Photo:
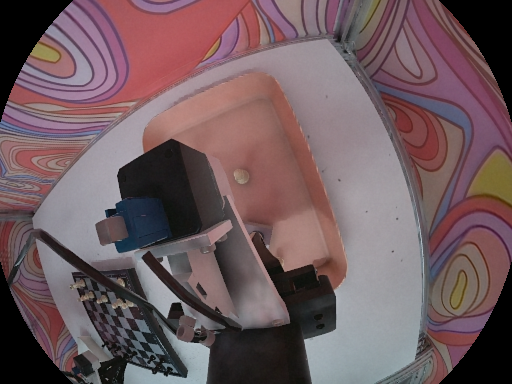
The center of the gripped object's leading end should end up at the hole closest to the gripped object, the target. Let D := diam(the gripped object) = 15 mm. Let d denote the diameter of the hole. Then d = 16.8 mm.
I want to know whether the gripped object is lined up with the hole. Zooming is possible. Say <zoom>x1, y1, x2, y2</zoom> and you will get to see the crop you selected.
<zoom>210, 210, 310, 310</zoom>
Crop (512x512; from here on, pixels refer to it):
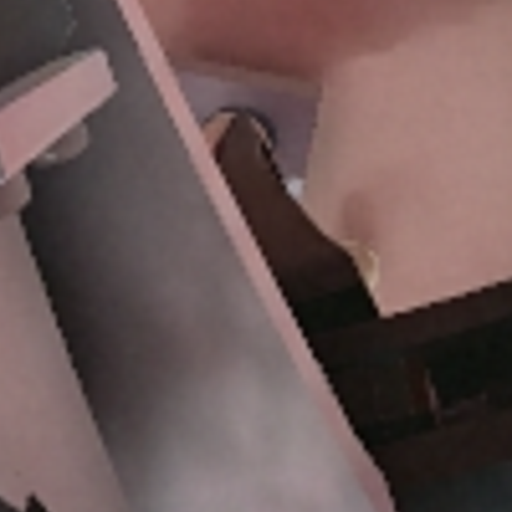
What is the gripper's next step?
It's lined up and straight, so guide it straight in.
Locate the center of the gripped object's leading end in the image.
[233, 147]
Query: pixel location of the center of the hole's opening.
[238, 143]
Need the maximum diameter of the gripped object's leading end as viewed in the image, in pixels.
72 px
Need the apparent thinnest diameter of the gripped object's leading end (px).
68 px
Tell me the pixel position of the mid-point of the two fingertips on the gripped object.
[224, 153]
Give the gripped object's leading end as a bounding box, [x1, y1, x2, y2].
[198, 112, 269, 181]
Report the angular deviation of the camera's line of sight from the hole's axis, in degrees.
13 degrees
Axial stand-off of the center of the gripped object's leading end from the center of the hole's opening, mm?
Unclear from nearly end-on: about 0 to 19 mm. A side view would help.
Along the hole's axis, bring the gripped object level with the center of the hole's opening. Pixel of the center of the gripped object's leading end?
[236, 142]
